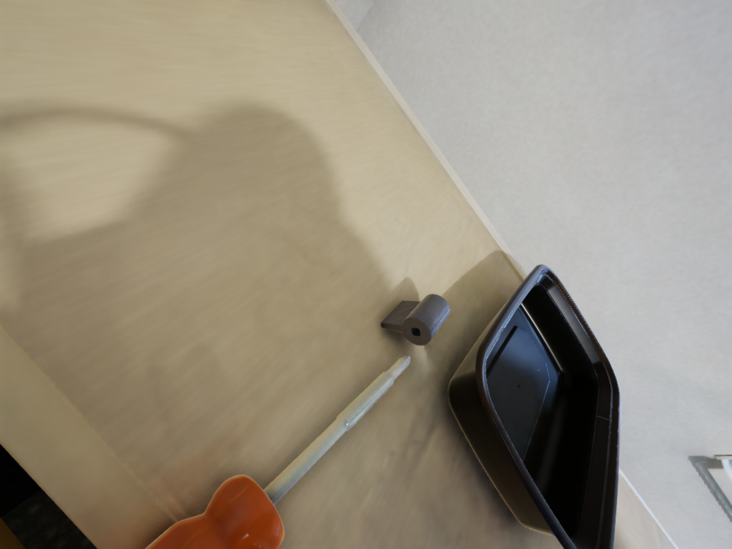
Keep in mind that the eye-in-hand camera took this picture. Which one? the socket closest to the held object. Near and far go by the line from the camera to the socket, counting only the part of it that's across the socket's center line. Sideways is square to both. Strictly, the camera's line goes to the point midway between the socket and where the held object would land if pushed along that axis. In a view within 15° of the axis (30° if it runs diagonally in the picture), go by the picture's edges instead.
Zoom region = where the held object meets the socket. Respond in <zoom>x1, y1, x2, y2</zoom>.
<zoom>350, 320, 450, 420</zoom>
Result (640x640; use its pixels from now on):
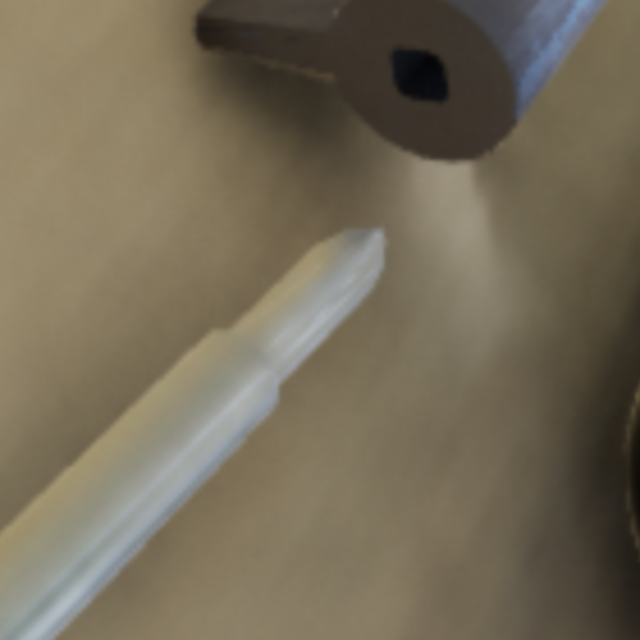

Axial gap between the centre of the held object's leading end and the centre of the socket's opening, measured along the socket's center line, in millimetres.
18.3 mm

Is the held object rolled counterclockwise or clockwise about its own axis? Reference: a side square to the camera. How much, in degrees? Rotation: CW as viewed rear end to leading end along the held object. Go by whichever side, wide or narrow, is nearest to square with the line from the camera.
Unclear from this view: somewhere between 47° clockwise and 18° clockwise. A closer look or another angle would help.

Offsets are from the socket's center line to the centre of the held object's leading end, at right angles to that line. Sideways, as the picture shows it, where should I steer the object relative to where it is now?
Further left

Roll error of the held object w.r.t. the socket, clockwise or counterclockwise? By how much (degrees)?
Can't tell exactly from this view: probably between 9° counterclockwise and 38° counterclockwise. I'd look again from closer, or from another side.

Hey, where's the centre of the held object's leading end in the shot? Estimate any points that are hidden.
(379, 232)

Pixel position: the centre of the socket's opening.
(419, 75)

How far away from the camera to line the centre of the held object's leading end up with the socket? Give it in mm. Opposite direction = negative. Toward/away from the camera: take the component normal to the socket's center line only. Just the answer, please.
-0.6

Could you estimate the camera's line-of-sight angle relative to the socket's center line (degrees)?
44

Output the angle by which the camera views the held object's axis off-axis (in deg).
47

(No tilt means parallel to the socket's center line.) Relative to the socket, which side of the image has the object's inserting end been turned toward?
Right

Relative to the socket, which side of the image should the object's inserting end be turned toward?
Left

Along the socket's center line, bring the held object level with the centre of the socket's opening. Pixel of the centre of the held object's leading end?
(465, 117)
